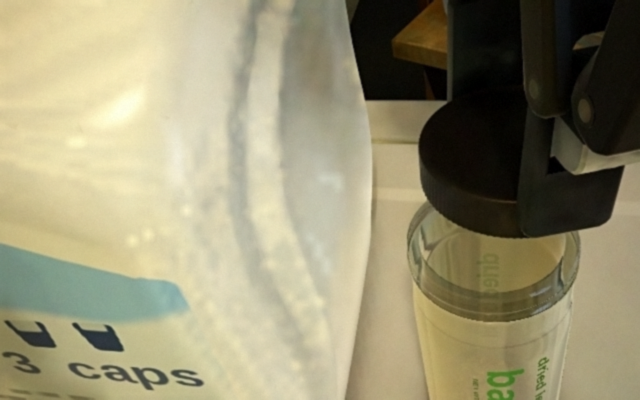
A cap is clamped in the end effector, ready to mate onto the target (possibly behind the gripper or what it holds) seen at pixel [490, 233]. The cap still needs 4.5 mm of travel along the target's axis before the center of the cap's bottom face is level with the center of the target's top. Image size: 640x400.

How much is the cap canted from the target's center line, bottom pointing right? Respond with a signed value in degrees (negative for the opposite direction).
-1
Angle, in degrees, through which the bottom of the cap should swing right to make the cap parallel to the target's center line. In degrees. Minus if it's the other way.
1
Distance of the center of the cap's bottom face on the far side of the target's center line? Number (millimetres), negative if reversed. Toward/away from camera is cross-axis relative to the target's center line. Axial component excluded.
19.4
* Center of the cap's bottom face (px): (511, 172)
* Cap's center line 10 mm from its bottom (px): (512, 145)
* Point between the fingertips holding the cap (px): (517, 168)
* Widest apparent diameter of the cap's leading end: 190 px
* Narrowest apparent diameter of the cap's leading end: 121 px
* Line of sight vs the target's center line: 42°
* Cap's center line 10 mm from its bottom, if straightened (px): (511, 145)
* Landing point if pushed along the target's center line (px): (510, 183)
